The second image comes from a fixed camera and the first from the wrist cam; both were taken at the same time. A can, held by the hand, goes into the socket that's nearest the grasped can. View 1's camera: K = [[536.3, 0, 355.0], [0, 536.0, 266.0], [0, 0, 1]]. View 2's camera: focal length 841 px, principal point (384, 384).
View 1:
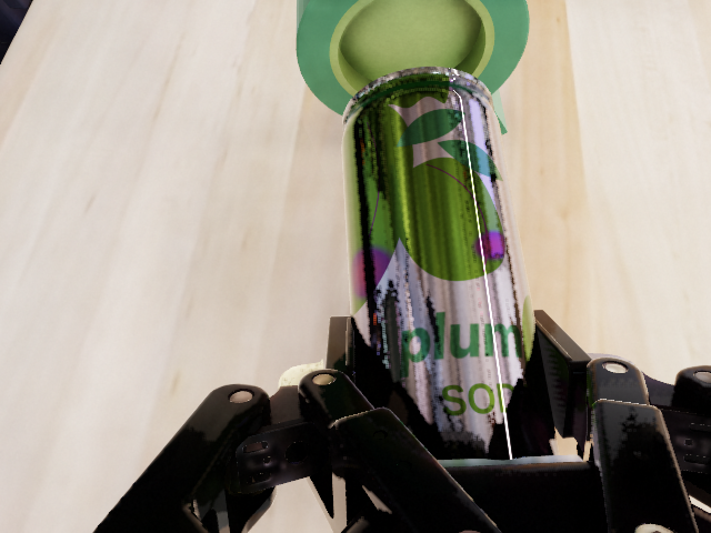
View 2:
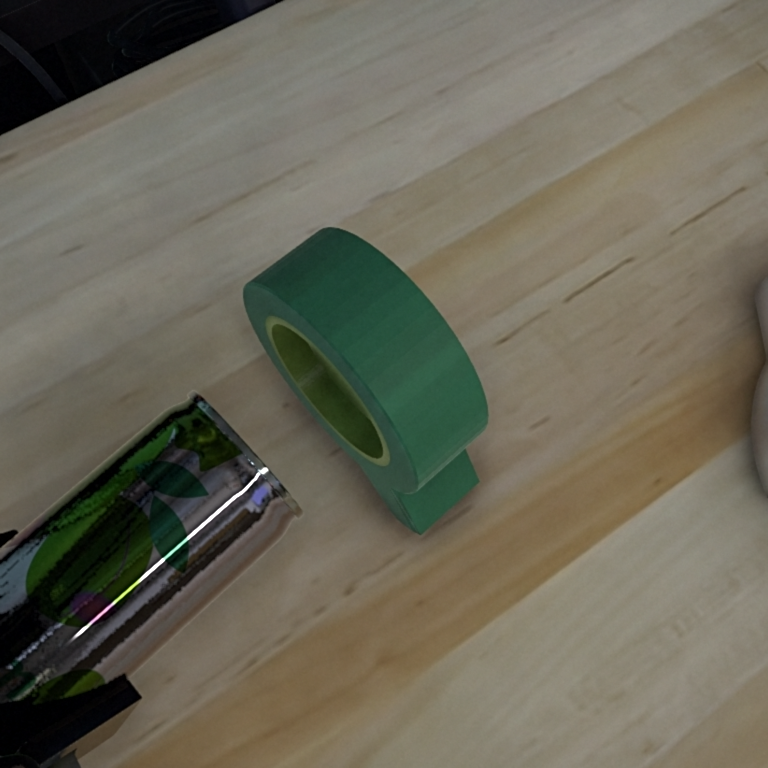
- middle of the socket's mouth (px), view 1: (411, 53)
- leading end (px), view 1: (416, 118)
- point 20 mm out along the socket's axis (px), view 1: (415, 94)
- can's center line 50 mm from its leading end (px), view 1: (432, 251)
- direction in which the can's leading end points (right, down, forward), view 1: [-0.06, -0.93, 0.36]
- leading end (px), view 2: (249, 452)
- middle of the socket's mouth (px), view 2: (326, 392)
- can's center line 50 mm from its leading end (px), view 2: (121, 564)
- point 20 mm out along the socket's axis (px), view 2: (277, 432)
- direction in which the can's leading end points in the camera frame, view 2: [0.73, -0.65, 0.21]
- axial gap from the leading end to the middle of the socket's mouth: 31 mm
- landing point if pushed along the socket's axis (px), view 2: (324, 391)
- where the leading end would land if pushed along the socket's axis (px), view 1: (409, 53)

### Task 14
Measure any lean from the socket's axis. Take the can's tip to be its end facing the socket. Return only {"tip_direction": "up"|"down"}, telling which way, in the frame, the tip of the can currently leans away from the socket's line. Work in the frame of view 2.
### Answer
{"tip_direction": "up"}

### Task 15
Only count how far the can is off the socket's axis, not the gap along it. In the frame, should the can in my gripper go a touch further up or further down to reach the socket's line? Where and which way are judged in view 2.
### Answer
down

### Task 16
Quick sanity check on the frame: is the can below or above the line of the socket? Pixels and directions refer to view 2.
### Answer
Above

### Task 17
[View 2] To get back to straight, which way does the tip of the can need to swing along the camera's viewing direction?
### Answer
Away from the camera

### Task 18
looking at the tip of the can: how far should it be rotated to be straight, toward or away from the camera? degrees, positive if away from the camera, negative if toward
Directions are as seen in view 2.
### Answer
+4°
